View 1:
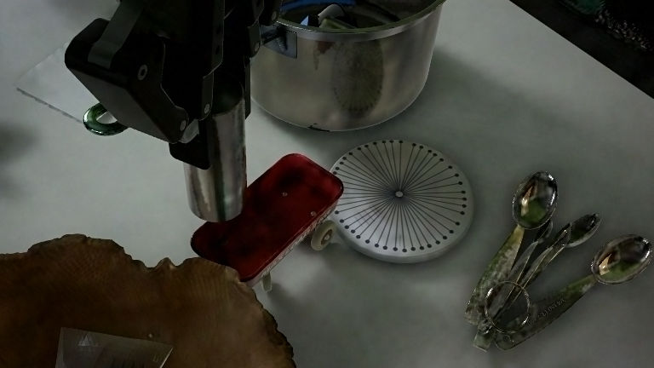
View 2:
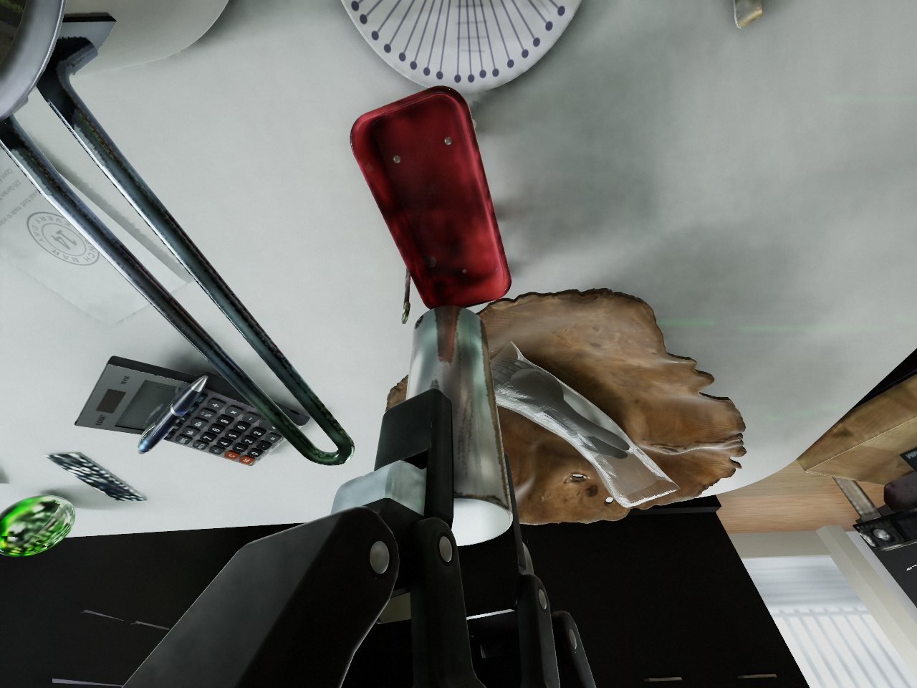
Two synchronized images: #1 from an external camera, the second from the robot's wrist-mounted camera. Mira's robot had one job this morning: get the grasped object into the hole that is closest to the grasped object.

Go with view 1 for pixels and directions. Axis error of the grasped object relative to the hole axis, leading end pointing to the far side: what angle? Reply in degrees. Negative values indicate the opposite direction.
0

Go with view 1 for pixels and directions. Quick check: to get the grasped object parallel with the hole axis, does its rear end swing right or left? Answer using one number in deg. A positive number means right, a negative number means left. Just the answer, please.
-2

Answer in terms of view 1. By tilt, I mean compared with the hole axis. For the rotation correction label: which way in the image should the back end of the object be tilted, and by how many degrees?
Left, 2°

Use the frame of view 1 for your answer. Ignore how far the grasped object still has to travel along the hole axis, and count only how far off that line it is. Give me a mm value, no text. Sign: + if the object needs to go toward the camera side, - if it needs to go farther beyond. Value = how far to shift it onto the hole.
-16.8

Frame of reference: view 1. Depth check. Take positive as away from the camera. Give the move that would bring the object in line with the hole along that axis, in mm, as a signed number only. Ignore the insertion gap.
+16.8
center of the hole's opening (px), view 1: (269, 212)
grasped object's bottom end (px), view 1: (217, 199)
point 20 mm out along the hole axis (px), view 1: (268, 191)
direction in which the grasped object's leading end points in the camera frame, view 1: [-0.07, 0.64, 0.77]
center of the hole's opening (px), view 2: (442, 224)
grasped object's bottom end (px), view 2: (449, 334)
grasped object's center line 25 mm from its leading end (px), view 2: (450, 376)
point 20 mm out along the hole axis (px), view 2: (441, 245)
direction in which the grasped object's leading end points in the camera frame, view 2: [-0.03, -0.66, 0.75]
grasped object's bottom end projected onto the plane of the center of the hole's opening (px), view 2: (449, 286)
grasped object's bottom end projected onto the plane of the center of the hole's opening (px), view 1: (222, 239)
